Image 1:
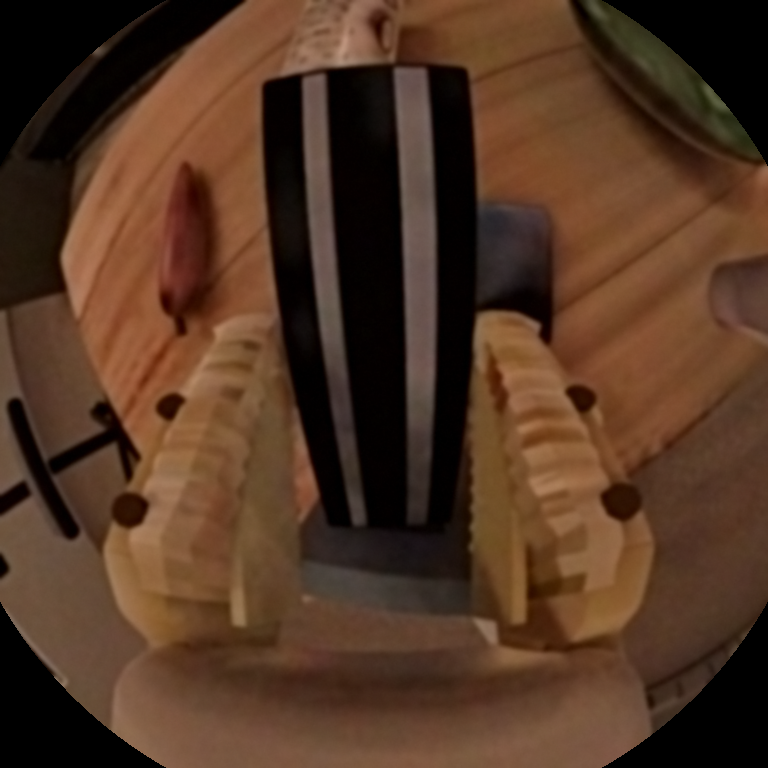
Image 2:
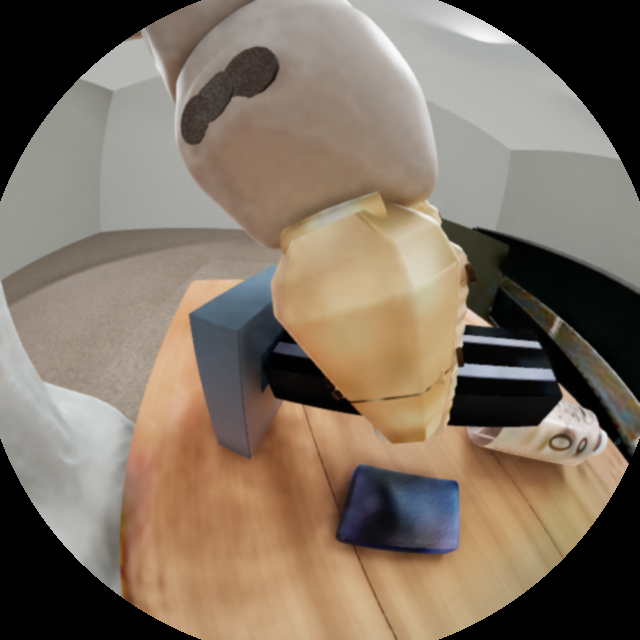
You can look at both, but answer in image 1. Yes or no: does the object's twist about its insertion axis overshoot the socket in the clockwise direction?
No
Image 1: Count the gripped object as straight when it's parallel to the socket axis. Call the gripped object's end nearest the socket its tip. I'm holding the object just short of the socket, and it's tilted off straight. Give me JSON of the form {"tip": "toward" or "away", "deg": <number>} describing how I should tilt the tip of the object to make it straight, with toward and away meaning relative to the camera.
{"tip": "toward", "deg": 13}
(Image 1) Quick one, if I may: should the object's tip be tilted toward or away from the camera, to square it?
Toward
